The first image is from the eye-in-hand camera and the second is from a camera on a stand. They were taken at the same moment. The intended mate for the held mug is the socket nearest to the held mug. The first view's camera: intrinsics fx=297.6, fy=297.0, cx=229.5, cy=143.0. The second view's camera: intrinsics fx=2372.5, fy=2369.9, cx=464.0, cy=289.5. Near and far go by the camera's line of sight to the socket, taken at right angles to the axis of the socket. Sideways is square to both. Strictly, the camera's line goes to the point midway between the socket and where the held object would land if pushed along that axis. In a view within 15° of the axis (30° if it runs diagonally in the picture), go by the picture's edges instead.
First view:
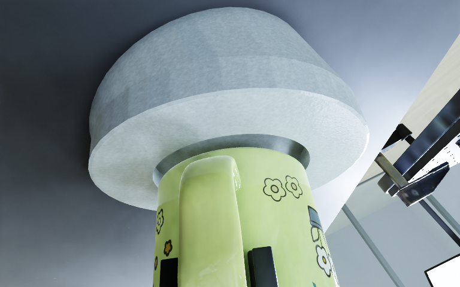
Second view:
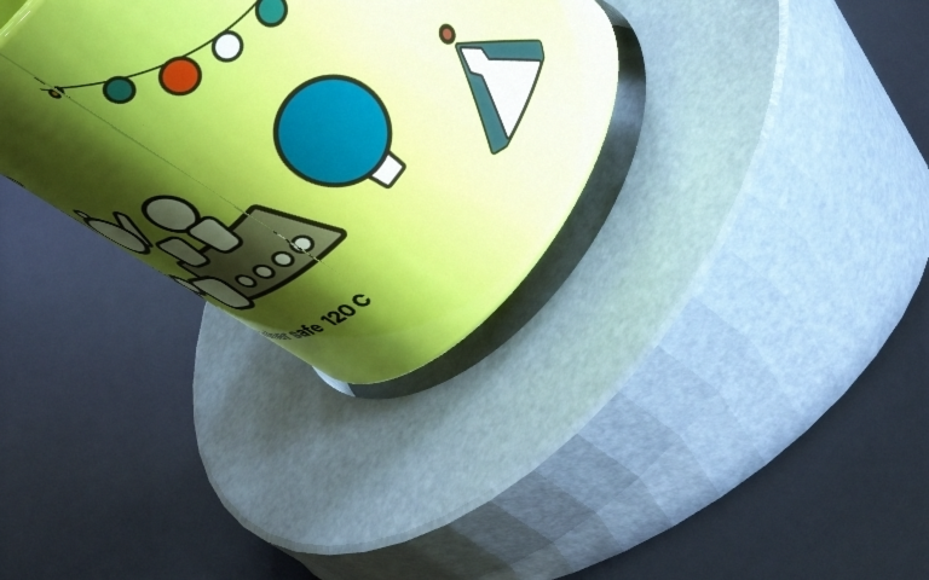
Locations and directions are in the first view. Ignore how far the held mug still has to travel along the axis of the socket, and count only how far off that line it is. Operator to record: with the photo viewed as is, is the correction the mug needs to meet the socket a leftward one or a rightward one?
Rightward

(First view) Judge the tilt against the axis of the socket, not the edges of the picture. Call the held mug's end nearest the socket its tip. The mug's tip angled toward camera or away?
away

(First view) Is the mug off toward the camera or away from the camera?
away from the camera
